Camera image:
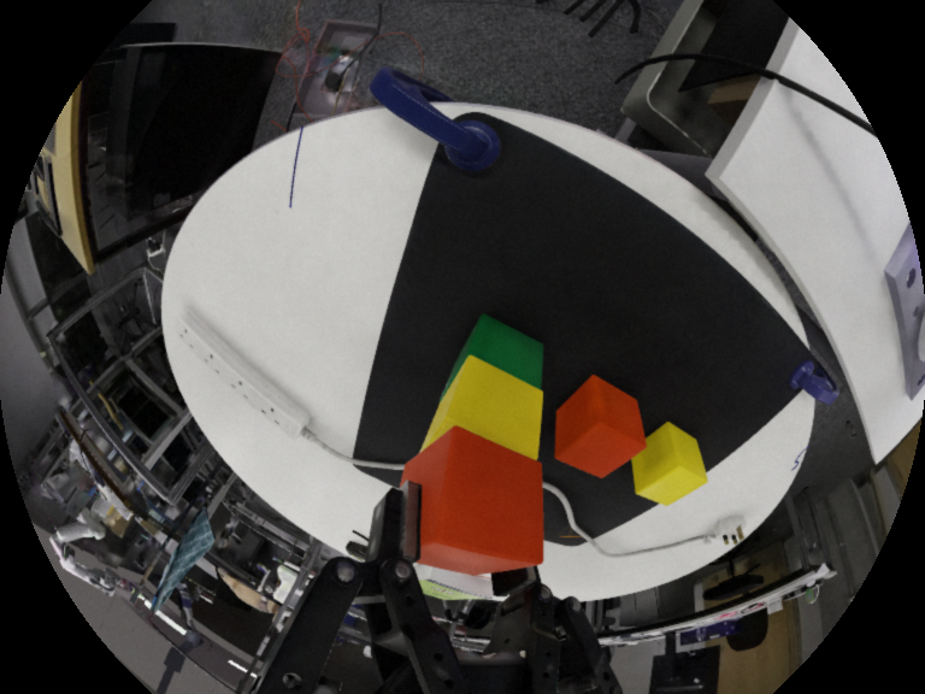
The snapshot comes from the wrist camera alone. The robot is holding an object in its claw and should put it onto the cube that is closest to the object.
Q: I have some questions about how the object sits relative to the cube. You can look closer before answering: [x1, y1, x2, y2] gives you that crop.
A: [370, 360, 610, 600]
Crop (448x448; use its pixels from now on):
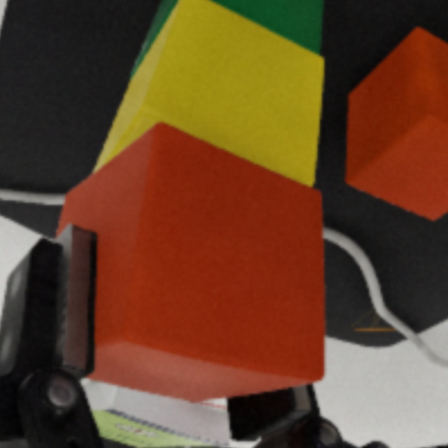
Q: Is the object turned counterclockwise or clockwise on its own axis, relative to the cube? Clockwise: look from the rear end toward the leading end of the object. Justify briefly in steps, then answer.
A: Across its leading end, its midline runs from x=106, y=159 to x=261, y=221
Matched to the cube, that would run from x=99, y=166 to x=271, y=216
So it's rolled about 11° clockwise
Final answer: Clockwise
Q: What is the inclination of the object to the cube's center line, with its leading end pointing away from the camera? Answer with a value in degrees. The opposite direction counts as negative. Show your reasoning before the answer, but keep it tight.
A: Leading end at x=188, y=194
30 mm back along its center line: x=176, y=301
If it were straight, that would be at x=160, y=294
The difference has a component of 3.2 px farther from the camera
At about 1.56 px/mm, that's 3.2 / 1.56 = 2.1 mm
Its rear end leans asin(2.1 / 30) = 4° that way, so its leading end points closer to the camera
Final answer: -4
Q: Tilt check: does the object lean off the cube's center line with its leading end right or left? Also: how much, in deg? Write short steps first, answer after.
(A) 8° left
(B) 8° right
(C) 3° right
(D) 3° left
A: Leading end at x=188, y=194
30 mm back along its center line: x=176, y=301
If it were straight, that would be at x=160, y=294
The difference has a component of 16.9 px right
At about 4.27 px/mm, that's 16.9 / 4.27 = 4.0 mm
Its rear end leans asin(4.0 / 30) = 8° that way, so its leading end points left
Final answer: A
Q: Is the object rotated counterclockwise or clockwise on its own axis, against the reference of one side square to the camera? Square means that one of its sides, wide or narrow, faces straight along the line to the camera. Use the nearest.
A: Clockwise
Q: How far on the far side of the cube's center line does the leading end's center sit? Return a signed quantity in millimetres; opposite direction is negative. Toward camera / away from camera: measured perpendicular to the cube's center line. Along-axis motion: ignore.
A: -6.8
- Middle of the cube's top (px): x=190, y=193
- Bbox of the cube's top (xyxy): [83, 108, 316, 255]
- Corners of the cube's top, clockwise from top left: x=141, y=108, x=316, y=187, x=227, y=255, x=83, y=194
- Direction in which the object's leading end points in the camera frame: [0.11, -0.65, 0.75]
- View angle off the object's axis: 62°
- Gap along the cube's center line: 4.5 mm
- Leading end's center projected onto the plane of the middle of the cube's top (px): x=192, y=180
